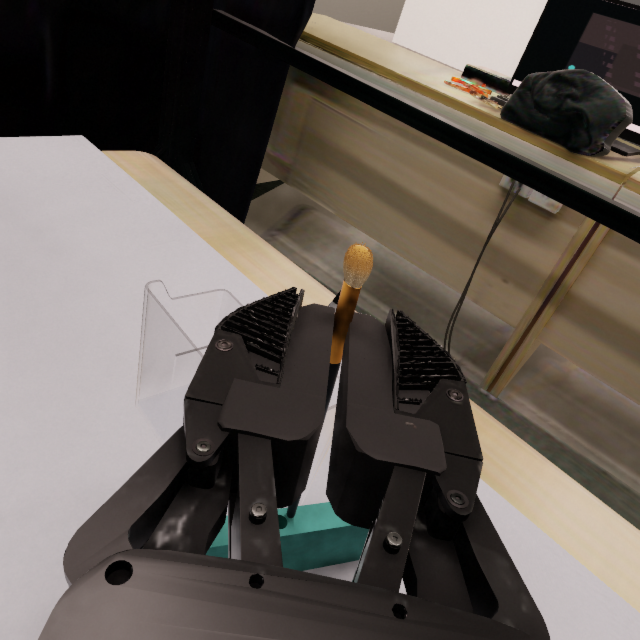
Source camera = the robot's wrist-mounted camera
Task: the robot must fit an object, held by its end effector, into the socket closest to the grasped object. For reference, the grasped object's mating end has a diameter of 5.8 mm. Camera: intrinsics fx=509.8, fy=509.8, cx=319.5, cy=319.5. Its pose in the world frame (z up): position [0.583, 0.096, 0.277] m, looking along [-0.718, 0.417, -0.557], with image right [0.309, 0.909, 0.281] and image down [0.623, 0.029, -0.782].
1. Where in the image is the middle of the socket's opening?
(279, 521)
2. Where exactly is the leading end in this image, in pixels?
(290, 516)
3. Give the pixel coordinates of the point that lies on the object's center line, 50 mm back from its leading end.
(306, 454)
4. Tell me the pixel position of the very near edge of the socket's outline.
(277, 528)
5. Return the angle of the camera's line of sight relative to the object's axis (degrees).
34.6°
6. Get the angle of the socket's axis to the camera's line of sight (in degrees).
34.5°
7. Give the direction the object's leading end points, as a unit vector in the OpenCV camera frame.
[-0.19, 0.80, 0.56]
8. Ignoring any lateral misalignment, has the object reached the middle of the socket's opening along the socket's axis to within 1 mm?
yes
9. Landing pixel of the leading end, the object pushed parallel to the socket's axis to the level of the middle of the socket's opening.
(290, 516)
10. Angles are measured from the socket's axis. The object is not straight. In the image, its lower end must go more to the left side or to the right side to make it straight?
left
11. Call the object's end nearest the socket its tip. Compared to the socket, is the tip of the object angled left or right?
Right.
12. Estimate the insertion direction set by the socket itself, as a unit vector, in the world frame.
[0.00, 0.00, -1.00]
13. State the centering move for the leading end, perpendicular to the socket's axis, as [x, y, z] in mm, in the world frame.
[2.2, -6.3, 0.0]
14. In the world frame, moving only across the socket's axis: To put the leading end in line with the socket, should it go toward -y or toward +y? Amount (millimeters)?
-y, 6.3 mm
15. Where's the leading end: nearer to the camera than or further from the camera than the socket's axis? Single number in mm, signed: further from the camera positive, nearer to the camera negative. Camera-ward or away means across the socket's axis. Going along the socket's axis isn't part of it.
5.6
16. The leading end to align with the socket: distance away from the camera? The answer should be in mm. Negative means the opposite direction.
-5.6
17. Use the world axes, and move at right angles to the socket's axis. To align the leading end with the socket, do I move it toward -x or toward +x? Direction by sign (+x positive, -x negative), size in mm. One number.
2.2
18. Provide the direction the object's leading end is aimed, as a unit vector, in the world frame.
[0.04, 0.08, -1.00]
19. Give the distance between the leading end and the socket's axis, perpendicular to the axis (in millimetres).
6.7 mm
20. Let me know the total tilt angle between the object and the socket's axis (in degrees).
5.3°
